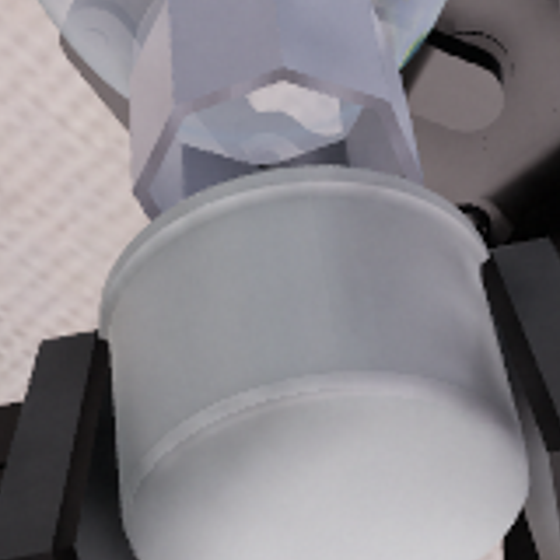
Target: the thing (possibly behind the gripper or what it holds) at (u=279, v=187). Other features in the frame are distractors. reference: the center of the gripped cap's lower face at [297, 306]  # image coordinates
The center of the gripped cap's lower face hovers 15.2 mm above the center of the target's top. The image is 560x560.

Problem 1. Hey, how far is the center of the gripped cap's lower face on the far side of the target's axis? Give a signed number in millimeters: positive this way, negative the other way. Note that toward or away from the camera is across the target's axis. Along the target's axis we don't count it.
0.5
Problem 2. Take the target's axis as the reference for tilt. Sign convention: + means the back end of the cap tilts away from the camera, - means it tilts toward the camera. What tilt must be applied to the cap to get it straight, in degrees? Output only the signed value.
-5
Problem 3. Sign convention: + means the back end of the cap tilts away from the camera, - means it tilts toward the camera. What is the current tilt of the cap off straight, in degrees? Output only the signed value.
+5
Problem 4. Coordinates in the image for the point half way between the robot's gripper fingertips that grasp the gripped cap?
[320, 417]
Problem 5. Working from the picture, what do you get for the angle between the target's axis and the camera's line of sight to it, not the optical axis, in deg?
41
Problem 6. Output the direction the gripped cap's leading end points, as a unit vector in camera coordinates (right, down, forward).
[-0.12, -0.73, 0.67]
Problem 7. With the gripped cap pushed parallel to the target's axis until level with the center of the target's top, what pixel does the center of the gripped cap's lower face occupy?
[283, 191]
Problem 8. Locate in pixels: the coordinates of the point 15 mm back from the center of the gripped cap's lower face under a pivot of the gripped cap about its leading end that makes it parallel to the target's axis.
[313, 438]
